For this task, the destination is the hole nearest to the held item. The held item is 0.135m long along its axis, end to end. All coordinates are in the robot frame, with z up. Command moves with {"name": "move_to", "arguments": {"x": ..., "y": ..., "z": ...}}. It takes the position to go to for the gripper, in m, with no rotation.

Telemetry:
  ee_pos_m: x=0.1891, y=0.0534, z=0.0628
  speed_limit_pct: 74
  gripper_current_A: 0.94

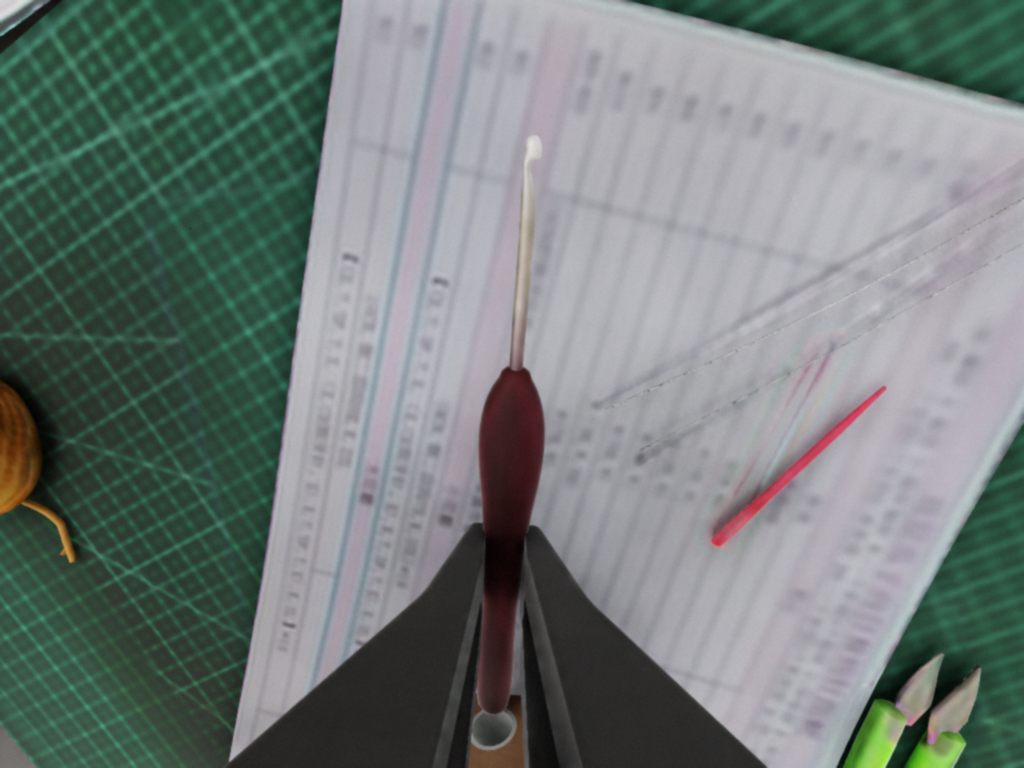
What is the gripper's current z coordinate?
0.0628 m
